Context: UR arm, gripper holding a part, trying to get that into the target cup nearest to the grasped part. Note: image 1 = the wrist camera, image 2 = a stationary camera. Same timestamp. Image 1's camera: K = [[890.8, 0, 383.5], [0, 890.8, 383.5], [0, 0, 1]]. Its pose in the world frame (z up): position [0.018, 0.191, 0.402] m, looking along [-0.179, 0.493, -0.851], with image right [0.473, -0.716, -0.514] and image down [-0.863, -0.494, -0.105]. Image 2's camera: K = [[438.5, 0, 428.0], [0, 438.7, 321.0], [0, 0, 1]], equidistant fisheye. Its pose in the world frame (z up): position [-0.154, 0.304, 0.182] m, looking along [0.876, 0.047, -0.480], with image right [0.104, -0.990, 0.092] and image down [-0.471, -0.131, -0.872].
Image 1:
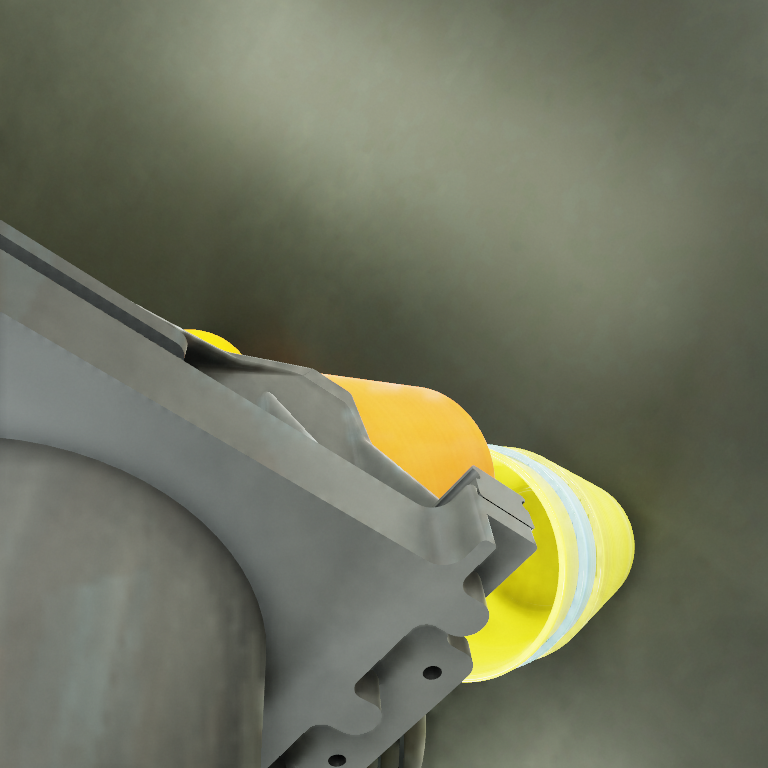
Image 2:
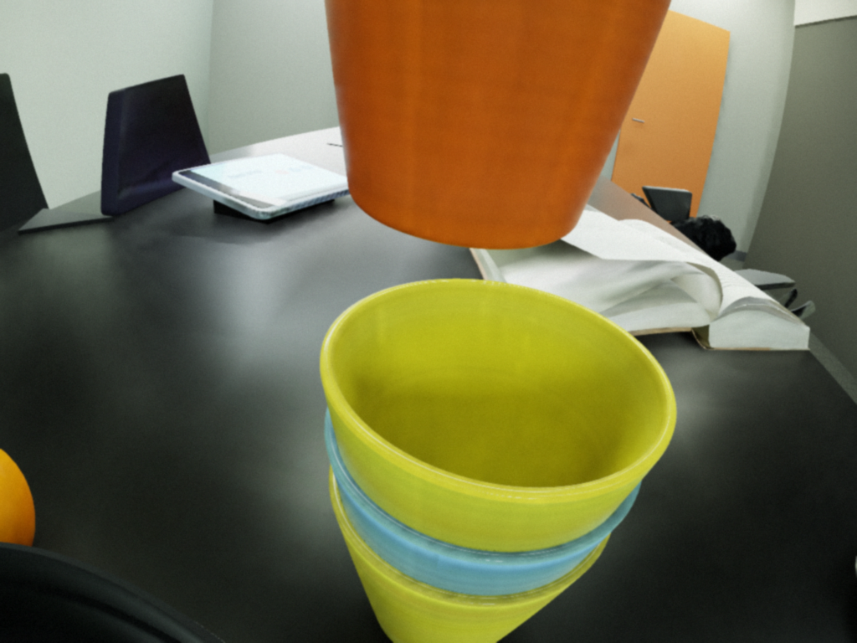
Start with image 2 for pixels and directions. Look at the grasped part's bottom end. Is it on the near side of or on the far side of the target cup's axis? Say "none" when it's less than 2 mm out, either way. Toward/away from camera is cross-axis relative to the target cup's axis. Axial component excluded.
far side
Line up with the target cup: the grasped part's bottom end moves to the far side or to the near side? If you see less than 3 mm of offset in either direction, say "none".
near side
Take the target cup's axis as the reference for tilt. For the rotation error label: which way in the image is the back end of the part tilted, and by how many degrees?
Right, 2°
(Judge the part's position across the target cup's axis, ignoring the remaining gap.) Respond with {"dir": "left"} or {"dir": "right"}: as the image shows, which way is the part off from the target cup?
{"dir": "left"}
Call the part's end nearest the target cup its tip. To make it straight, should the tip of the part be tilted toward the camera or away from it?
The tip should be tilted 11° toward the camera.
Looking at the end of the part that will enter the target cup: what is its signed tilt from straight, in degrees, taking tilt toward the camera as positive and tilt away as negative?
-11°
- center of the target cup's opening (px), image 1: (452, 560)
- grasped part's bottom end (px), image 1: (418, 475)
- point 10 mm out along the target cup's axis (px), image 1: (438, 562)
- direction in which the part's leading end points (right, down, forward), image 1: [0.58, -0.07, 0.81]
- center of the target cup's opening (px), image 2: (506, 353)
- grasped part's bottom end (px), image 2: (464, 194)
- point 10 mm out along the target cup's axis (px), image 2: (515, 312)
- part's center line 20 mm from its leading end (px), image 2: (476, 114)
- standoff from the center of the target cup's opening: 27.5 mm
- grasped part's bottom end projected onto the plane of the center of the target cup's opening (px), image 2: (451, 297)
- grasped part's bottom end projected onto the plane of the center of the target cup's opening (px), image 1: (458, 476)
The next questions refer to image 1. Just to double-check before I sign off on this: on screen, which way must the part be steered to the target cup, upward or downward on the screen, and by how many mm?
Downward, 27.4 mm
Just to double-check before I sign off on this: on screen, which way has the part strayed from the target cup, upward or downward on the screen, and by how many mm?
Upward, 27.4 mm
